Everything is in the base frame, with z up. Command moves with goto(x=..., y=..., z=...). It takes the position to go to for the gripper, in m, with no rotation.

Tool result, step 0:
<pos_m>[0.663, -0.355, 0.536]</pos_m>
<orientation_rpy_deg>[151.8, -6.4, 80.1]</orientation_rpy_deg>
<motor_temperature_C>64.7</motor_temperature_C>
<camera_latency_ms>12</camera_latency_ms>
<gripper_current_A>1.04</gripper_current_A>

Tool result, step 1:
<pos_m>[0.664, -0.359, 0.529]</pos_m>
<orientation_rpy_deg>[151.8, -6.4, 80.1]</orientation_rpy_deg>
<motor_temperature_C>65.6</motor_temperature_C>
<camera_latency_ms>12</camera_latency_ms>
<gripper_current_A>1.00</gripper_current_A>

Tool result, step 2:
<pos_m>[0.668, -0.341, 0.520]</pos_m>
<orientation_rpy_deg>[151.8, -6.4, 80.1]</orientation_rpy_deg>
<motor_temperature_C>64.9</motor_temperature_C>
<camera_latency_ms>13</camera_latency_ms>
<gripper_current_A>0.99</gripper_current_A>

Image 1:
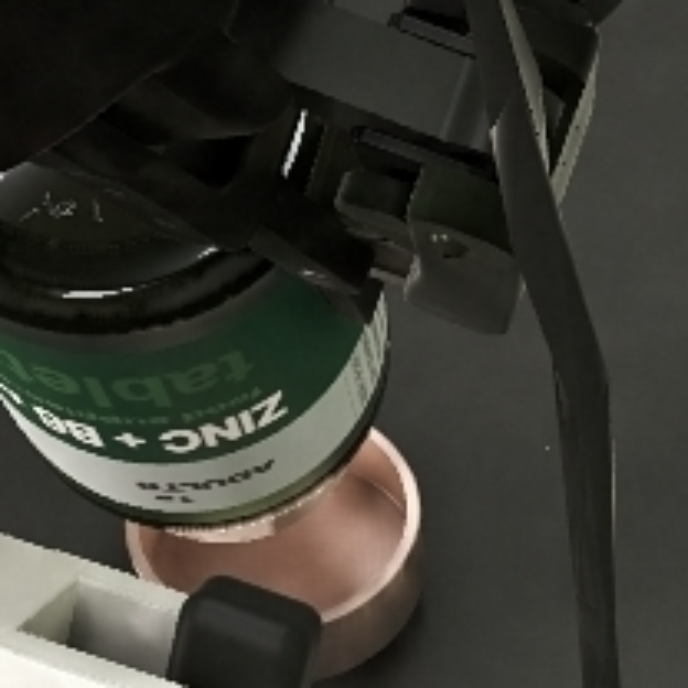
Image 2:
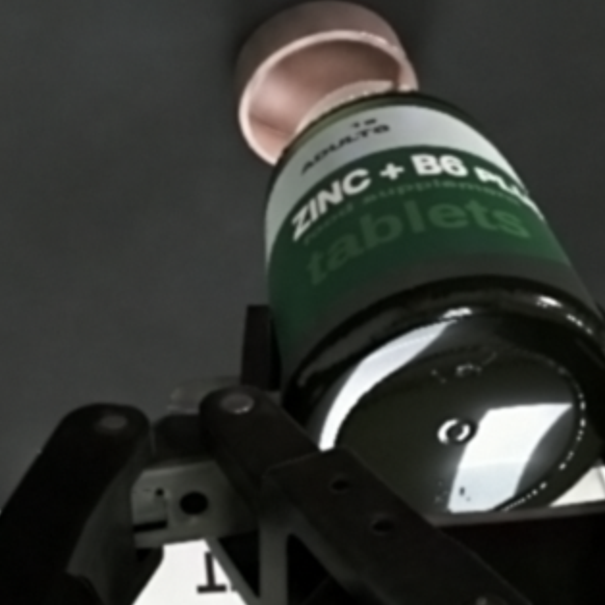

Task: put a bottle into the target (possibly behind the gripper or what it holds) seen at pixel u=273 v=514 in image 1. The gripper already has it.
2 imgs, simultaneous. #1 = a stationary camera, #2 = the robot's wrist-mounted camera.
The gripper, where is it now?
[0.668, -0.341, 0.520]
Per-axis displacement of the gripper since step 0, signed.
[0.005, 0.014, -0.016]
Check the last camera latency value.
13 ms
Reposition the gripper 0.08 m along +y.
goto(x=0.668, y=-0.261, z=0.520)
